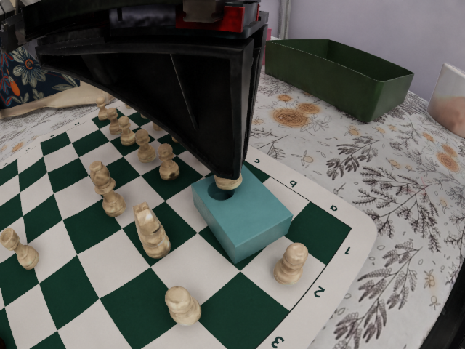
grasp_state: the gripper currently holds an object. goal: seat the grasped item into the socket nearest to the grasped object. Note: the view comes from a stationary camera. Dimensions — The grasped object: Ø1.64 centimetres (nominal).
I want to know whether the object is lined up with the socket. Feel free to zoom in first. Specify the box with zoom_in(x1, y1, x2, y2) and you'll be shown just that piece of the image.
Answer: zoom_in(190, 120, 290, 220)
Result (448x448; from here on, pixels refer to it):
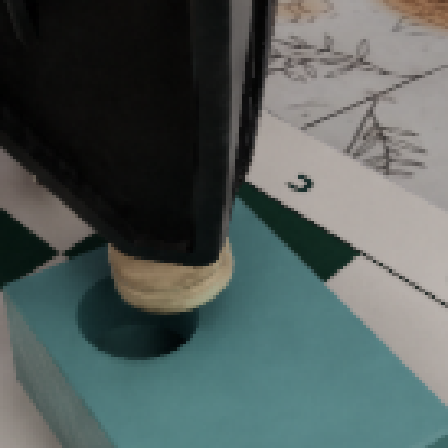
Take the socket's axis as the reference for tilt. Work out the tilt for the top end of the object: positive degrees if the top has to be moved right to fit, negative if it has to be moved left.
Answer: +10°
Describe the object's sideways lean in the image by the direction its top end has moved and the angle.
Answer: Left, 10°
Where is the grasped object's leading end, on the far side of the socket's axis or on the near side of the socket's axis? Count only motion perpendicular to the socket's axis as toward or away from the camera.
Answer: Far side
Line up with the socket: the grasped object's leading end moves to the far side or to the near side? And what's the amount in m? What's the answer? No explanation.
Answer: Near side, 0.003 m
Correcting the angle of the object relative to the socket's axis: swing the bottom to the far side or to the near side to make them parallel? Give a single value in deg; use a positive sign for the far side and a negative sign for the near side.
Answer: 2
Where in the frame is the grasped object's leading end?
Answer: (174, 272)
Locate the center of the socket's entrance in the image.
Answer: (138, 313)
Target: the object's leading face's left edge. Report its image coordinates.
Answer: (115, 281)
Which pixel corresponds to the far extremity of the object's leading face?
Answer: (173, 234)
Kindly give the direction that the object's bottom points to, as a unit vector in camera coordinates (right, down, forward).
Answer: [0.16, 0.74, 0.65]
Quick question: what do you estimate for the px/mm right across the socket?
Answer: 7.2
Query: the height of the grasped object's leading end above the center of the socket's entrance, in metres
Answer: 0.005 m
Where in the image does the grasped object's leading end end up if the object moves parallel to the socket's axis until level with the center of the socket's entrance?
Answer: (174, 299)
